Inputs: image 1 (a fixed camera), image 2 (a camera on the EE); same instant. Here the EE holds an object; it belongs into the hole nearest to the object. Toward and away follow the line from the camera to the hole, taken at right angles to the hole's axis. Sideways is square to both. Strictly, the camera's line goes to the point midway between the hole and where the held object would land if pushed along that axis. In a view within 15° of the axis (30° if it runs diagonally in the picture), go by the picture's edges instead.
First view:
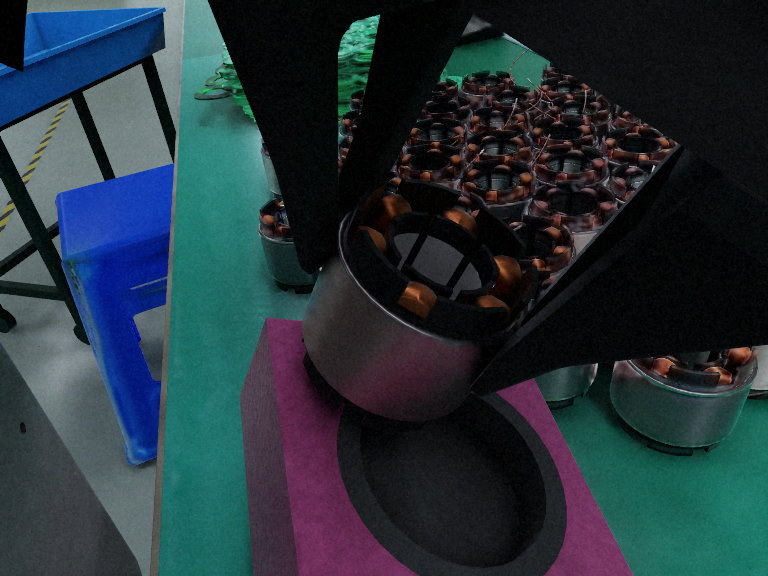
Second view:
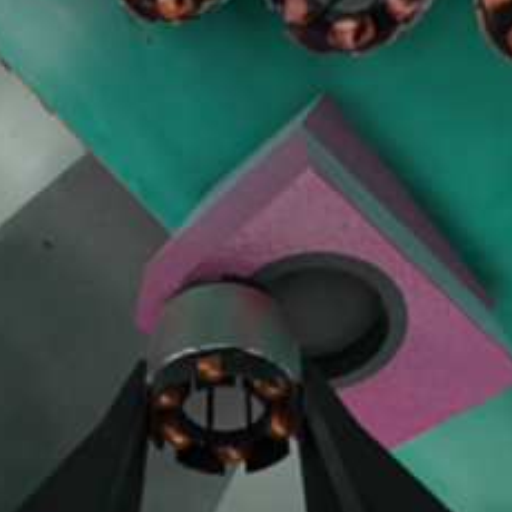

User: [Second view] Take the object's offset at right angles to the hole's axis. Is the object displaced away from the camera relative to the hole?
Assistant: No

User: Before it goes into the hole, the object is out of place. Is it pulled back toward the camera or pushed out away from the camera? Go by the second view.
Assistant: Pulled back

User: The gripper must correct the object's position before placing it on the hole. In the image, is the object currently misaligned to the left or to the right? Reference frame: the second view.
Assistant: To the left

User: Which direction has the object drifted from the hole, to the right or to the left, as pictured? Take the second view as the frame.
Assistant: It has drifted to the left.

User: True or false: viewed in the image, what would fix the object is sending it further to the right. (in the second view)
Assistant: True
